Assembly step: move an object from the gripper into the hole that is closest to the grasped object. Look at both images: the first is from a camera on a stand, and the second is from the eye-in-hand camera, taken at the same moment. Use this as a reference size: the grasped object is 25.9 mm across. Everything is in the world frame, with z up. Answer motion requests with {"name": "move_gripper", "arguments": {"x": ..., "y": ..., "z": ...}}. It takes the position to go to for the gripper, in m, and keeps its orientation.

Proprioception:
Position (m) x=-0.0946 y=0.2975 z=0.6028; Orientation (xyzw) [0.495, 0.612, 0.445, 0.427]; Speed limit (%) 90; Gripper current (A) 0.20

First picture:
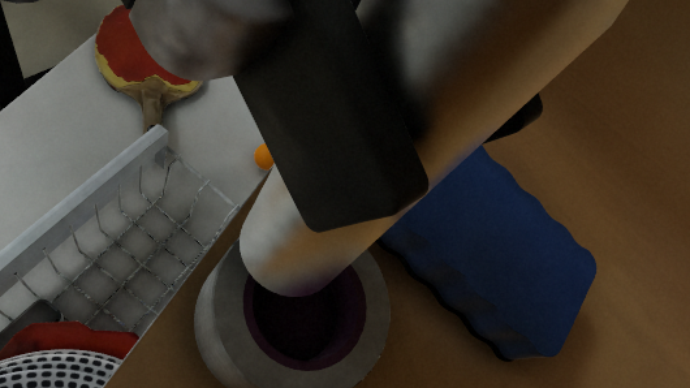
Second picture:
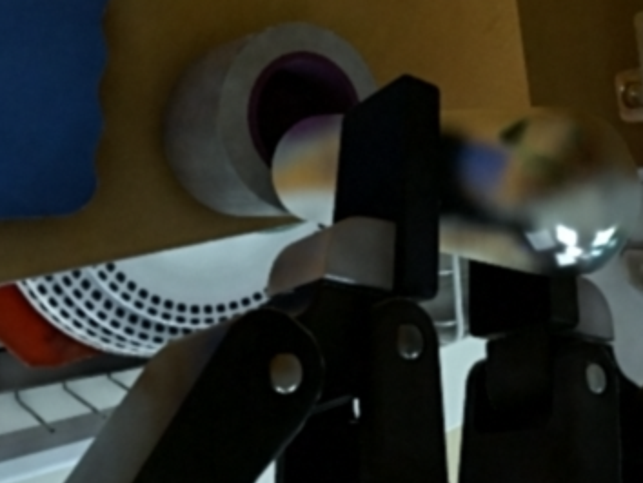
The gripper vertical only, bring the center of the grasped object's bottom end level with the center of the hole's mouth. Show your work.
Now at x=-0.0946 y=0.2975 z=0.6028
Move by x=0.0000 y=0.0000 z=-0.0101
x: -0.0946 + 0.0000 = -0.0946
y: 0.2975 + 0.0000 = 0.2975
z: 0.6028 - 0.0101 = 0.5927
So: {"name": "move_gripper", "arguments": {"x": -0.0946, "y": 0.2975, "z": 0.5927}}
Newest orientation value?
[0.495, 0.612, 0.445, 0.427]
